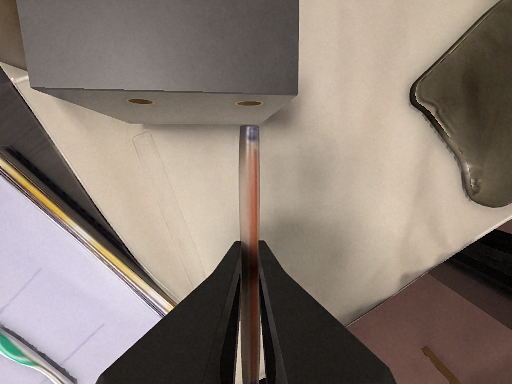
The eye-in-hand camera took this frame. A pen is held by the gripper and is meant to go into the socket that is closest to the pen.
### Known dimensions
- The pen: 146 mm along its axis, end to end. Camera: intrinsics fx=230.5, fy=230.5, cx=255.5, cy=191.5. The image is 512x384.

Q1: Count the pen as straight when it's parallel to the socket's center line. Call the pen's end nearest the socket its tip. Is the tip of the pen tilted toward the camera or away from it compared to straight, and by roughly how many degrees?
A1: Away from the camera, 6°
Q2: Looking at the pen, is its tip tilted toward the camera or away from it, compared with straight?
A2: away
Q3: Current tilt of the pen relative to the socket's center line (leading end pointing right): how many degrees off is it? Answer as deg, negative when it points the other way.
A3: 1
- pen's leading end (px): (249, 126)
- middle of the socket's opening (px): (249, 103)
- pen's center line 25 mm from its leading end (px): (249, 178)
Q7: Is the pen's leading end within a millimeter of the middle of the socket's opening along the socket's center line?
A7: no
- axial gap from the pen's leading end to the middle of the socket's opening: 10.5 mm
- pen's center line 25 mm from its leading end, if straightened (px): (250, 178)
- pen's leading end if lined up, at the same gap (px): (249, 126)
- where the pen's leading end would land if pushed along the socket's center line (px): (249, 103)
